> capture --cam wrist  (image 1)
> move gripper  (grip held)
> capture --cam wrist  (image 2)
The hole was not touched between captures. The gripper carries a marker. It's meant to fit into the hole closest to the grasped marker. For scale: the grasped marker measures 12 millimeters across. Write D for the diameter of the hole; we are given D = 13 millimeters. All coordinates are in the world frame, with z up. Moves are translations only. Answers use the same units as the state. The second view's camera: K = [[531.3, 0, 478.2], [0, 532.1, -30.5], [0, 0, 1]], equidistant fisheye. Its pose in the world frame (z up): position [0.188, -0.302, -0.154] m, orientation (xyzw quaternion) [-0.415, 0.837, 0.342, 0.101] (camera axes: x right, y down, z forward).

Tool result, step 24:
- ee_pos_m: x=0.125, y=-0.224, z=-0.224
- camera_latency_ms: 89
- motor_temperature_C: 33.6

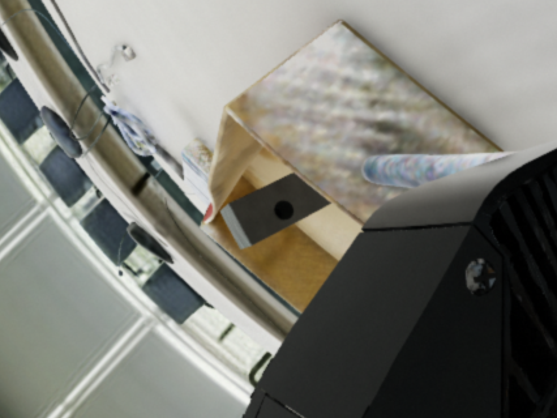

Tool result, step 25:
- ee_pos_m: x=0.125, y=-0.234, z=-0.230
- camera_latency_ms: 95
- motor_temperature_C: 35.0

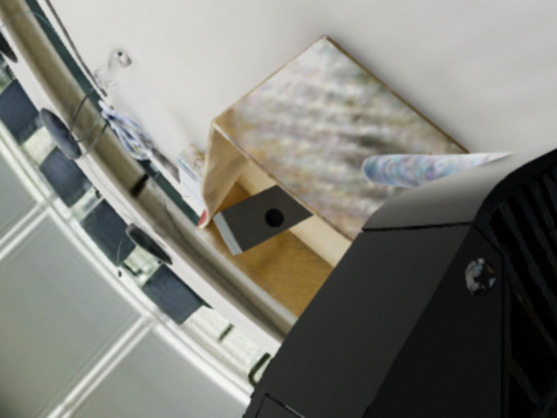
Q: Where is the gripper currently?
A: x=0.125, y=-0.234, z=-0.230
